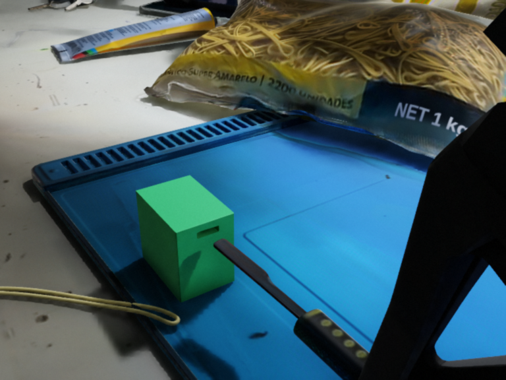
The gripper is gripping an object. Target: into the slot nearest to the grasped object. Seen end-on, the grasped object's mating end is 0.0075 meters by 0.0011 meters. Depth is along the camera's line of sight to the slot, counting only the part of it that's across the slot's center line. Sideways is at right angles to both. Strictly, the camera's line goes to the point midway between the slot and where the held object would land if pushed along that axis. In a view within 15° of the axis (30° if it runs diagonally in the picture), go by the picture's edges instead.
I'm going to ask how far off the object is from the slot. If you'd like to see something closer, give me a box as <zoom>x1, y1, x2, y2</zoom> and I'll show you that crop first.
<zoom>170, 190, 280, 300</zoom>
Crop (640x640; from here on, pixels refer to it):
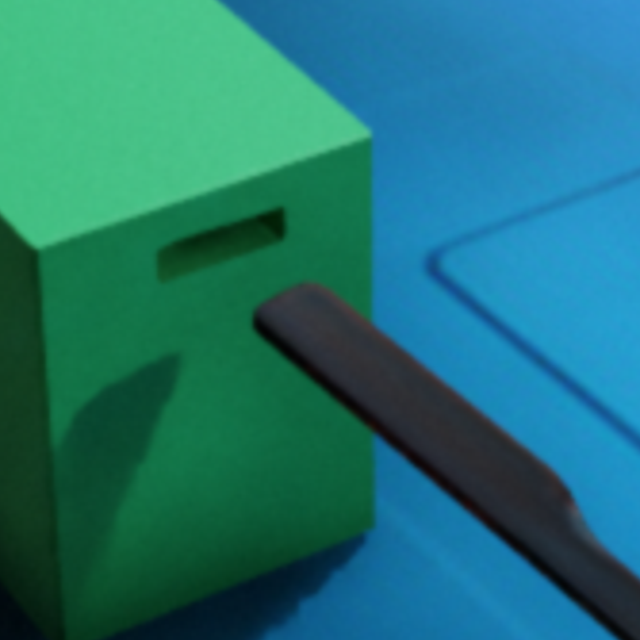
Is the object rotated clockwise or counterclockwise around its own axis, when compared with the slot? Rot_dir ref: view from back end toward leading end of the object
clockwise
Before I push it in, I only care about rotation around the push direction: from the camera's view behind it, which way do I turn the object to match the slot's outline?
Counterclockwise
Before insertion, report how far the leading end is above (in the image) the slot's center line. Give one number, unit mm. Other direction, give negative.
0
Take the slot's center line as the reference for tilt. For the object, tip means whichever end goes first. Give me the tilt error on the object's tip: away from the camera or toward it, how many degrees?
Toward the camera, 10°
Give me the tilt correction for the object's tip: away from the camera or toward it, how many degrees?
Away from the camera, 10°
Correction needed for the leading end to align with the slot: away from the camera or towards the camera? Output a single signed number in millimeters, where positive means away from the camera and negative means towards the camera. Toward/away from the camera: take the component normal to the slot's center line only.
0
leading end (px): [277, 294]
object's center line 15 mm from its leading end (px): [434, 436]
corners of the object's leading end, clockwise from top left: [240, 298], [317, 276], [314, 290], [236, 312]
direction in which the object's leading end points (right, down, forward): [-0.64, -0.49, 0.59]
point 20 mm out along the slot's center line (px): [393, 408]
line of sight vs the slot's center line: 43°
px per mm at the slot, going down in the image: 16.3
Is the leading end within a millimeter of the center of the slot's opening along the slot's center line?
no
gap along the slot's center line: 7 mm
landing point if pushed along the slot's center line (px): [219, 239]
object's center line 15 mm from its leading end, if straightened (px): [411, 422]
